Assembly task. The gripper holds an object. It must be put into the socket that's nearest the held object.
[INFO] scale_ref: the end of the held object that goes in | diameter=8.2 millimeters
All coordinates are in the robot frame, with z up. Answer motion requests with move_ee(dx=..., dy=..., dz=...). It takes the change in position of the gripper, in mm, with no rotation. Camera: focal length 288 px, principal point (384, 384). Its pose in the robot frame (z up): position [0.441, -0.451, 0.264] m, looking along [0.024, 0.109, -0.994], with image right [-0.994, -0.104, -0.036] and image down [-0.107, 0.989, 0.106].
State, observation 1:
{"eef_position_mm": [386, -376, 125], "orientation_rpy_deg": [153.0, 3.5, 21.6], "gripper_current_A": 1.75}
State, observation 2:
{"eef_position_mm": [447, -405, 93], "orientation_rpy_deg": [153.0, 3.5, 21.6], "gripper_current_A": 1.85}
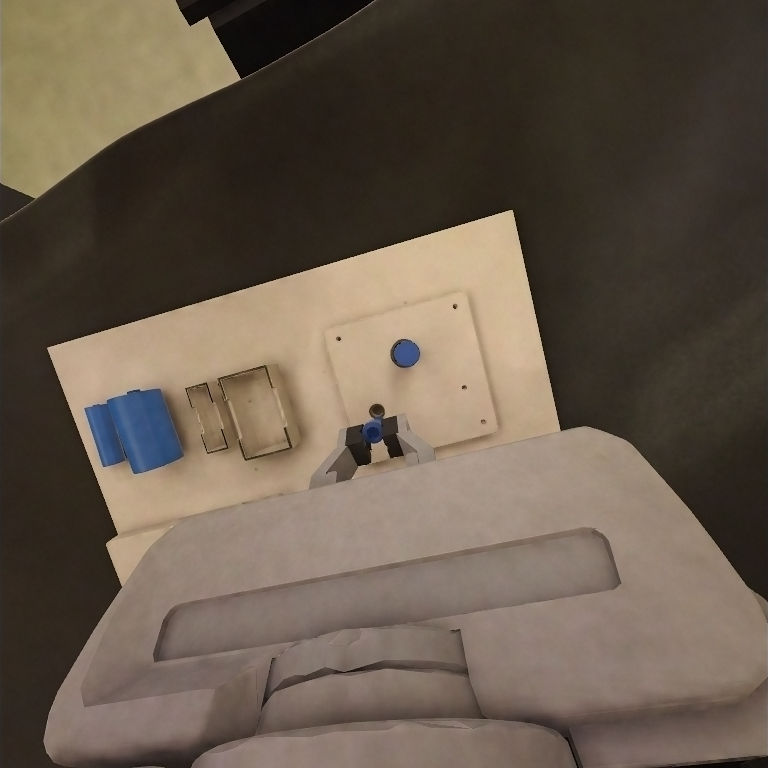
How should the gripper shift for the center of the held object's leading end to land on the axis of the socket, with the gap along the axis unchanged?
move_ee(dx=3, dy=0, dz=0)

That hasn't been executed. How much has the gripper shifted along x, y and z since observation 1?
[61, -29, -32]

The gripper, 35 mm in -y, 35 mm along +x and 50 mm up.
move_ee(dx=35, dy=-35, dz=50)
